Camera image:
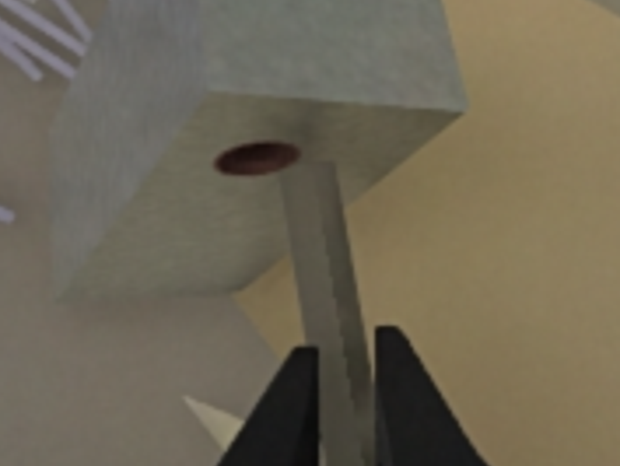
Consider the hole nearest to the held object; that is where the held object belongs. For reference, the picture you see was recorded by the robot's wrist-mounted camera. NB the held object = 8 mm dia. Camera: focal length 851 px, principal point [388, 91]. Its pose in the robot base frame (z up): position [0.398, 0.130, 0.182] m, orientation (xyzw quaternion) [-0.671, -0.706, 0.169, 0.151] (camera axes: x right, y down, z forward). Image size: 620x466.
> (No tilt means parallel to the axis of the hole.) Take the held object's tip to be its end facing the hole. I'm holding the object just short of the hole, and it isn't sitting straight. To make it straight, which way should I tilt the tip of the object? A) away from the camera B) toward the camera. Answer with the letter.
A
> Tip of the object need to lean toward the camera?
No
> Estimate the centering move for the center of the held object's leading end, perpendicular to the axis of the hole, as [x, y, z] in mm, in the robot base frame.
[1.6, -6.5, -2.2]
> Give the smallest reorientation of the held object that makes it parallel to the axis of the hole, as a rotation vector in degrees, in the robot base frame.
[4, -17, 0]
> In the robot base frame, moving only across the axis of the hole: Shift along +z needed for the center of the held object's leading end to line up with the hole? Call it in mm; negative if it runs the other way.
-2.2
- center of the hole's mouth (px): [257, 159]
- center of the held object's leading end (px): [306, 165]
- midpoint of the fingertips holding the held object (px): [347, 372]
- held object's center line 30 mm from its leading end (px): [344, 390]
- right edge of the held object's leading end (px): [334, 160]
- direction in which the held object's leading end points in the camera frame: [-0.18, -0.97, 0.14]
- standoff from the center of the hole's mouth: 3.1 mm
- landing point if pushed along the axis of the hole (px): [302, 144]
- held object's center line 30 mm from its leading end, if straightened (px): [342, 393]
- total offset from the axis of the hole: 7.1 mm
